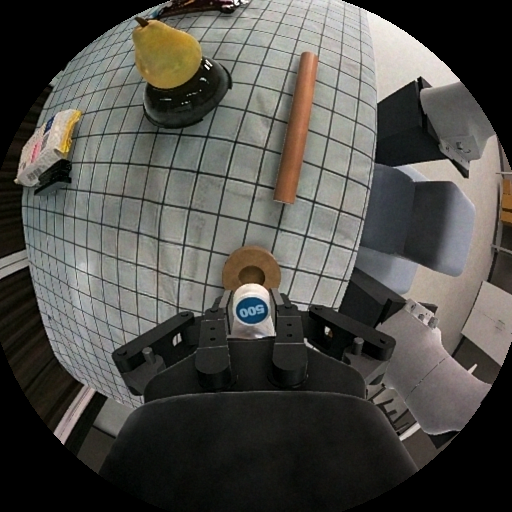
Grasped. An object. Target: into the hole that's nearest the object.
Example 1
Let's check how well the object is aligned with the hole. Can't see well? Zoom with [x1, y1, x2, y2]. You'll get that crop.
[190, 230, 290, 330]
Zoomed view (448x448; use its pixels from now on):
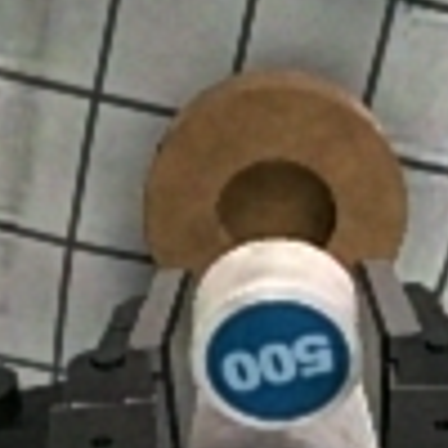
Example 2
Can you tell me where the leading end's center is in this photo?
[276, 315]
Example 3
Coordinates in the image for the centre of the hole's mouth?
[276, 217]
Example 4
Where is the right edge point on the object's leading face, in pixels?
[358, 309]
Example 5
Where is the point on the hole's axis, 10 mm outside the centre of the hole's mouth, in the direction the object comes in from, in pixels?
[277, 231]
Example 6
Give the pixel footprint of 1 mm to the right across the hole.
3.7
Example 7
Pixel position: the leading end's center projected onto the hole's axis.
[285, 352]
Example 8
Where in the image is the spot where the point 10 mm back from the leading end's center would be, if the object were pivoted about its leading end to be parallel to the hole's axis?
[277, 342]
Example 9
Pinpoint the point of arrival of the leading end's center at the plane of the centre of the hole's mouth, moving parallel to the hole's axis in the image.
[269, 187]
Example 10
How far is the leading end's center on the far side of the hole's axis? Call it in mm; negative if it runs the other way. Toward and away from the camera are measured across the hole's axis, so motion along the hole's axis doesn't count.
-8.5
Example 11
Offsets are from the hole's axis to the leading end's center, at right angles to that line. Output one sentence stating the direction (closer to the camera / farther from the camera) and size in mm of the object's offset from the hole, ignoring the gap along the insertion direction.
The object is 8.5 mm closer to the camera.
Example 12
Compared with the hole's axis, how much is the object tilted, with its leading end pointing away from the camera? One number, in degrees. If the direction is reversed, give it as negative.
-0.3
